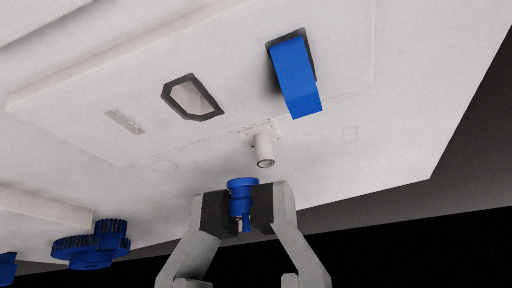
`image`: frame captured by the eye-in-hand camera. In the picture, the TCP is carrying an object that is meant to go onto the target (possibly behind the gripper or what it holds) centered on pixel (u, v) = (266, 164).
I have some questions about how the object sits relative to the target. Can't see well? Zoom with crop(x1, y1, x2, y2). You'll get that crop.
crop(190, 140, 290, 240)
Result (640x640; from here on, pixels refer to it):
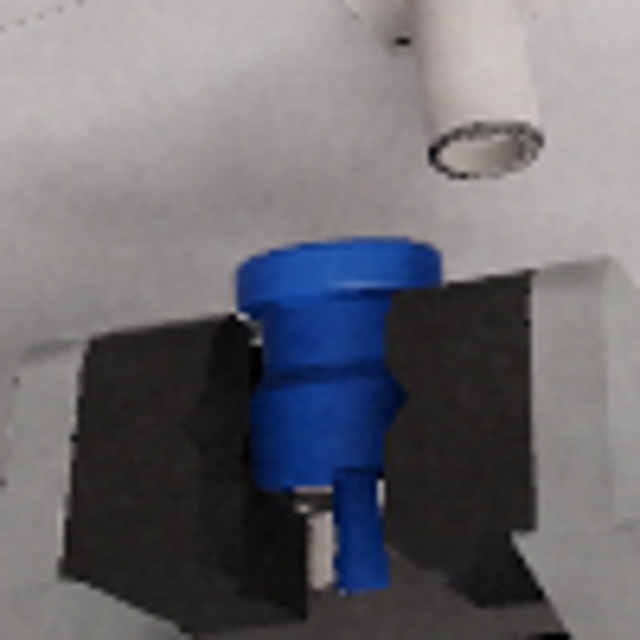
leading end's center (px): (337,258)
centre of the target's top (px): (486,154)
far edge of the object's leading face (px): (345,274)
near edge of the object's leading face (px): (328,239)
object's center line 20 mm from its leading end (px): (360,557)
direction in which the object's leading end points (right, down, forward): [-0.09, -0.95, 0.30]
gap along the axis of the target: 6.5 mm
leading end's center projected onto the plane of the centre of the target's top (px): (327,174)
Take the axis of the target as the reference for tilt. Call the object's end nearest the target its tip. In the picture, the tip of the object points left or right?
right
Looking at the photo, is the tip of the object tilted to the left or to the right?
To the right.
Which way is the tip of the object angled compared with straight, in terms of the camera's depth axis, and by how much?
Toward the camera, 14°
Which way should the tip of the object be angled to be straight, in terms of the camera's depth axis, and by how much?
Away from the camera, 14°
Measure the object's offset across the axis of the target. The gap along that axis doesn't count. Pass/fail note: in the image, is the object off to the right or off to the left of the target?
Off to the left
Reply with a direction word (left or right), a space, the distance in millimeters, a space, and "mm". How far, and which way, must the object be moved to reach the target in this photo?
right 11.5 mm
